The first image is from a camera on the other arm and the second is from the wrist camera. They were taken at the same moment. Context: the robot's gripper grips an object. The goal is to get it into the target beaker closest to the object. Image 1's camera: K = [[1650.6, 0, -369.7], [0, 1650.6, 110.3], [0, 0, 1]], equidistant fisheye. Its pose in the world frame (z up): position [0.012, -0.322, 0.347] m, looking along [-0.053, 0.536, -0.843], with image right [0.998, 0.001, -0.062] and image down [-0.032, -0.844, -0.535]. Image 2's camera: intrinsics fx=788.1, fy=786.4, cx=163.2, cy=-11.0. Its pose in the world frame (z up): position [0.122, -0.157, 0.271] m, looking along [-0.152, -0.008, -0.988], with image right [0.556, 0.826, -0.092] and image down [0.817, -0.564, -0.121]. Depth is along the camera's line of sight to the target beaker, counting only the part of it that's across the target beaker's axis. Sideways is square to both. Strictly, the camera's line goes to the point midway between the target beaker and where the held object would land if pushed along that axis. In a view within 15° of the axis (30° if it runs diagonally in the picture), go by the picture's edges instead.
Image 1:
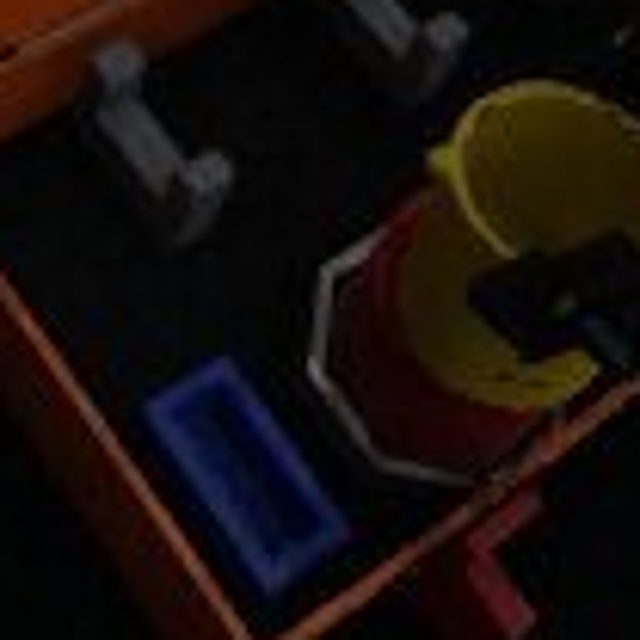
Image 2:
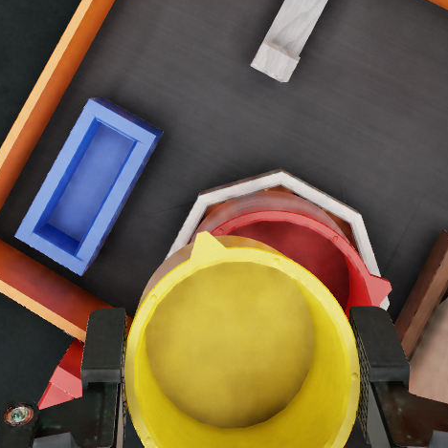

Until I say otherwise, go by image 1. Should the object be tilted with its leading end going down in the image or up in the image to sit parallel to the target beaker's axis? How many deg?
8° up

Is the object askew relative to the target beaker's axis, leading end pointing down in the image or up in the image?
down

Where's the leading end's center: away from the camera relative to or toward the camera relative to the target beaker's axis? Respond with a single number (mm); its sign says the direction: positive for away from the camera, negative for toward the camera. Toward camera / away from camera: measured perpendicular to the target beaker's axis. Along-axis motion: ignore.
-11.9

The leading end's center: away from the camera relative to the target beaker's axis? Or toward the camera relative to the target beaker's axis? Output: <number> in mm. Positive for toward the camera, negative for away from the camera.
+11.9

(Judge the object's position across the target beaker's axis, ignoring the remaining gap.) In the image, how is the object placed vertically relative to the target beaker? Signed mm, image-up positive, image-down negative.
-4.2 mm

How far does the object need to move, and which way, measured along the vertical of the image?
4.2 mm toward the top
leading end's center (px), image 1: x=503, y=308
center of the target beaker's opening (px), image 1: x=493, y=291
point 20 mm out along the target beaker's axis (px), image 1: x=528, y=248
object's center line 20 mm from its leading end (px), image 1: x=533, y=252
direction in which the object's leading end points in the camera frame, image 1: [0.12, 0.64, 0.76]
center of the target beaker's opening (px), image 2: x=275, y=316
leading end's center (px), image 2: x=228, y=333
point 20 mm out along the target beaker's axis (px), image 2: x=279, y=339
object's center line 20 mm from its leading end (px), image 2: x=234, y=349
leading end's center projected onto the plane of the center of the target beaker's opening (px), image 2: x=229, y=316
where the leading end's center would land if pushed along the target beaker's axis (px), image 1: x=477, y=339

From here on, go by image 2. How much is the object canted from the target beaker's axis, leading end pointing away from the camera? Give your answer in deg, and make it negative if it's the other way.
+7

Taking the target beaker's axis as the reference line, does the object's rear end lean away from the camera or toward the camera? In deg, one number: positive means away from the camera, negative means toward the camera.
-7
